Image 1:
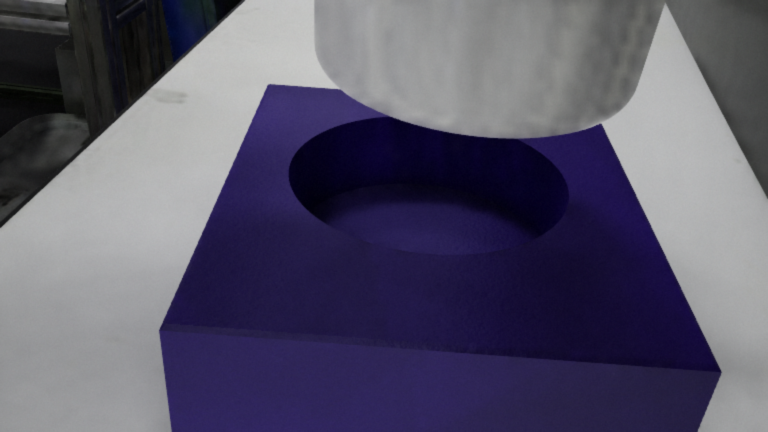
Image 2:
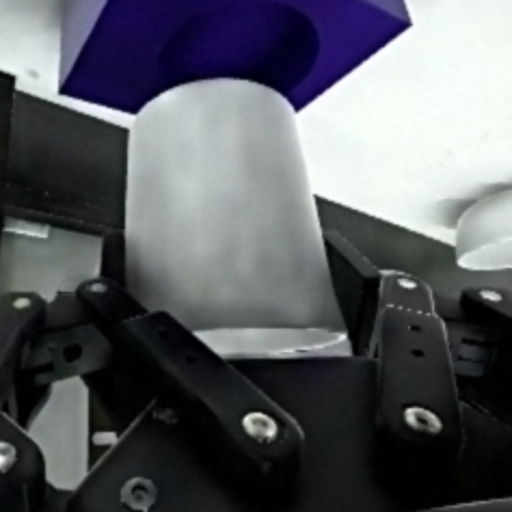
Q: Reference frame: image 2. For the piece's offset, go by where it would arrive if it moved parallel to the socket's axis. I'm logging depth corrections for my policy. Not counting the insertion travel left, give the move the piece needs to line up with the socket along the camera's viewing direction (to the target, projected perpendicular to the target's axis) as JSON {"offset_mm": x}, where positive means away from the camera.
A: {"offset_mm": 3.7}
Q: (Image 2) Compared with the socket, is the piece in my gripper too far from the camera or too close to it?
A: It's too close to the camera.
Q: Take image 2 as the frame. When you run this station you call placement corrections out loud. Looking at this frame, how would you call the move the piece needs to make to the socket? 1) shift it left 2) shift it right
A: 2
